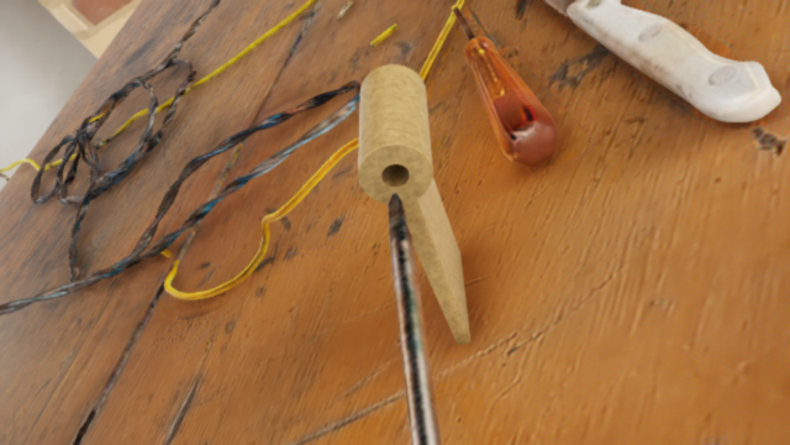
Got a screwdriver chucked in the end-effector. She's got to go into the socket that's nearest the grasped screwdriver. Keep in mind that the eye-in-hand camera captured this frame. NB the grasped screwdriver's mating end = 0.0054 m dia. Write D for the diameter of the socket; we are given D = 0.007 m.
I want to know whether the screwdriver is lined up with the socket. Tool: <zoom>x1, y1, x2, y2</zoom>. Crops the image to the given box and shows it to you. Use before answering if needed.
<zoom>330, 130, 460, 260</zoom>
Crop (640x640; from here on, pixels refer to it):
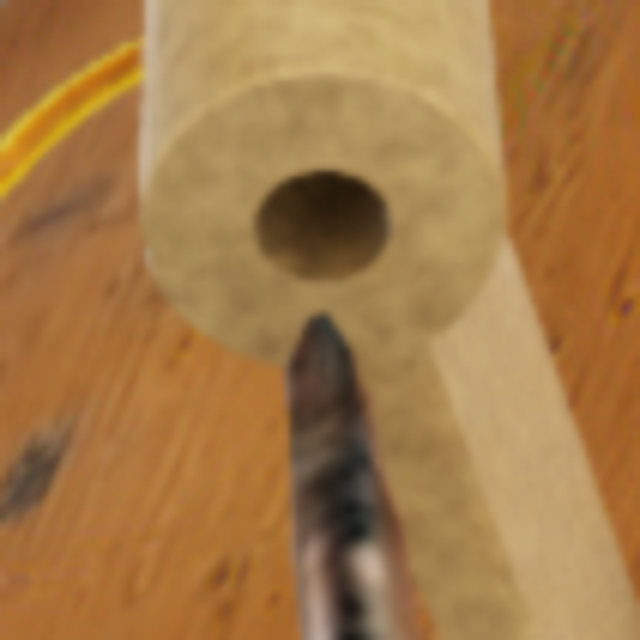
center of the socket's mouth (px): (323, 226)
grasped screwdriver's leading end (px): (320, 319)
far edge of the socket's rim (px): (324, 282)
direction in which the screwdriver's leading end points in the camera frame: [-0.08, -0.64, 0.76]
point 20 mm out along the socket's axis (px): (330, 473)
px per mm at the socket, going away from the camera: 16.0
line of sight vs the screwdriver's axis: 39°
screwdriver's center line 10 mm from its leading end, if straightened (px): (324, 445)
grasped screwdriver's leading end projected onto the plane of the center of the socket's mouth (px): (317, 226)

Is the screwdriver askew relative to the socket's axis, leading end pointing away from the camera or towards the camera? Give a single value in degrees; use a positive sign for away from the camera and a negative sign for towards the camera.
-2

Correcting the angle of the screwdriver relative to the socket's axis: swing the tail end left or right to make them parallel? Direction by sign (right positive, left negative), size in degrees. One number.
-4

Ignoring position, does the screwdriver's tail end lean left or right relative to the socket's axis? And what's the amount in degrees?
4° right

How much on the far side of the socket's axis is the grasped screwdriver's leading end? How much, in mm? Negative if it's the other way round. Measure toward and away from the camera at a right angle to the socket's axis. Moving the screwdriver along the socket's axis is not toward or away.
0.0

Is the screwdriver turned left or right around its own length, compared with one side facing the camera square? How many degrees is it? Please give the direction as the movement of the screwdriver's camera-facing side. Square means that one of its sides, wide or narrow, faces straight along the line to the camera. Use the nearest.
12° left
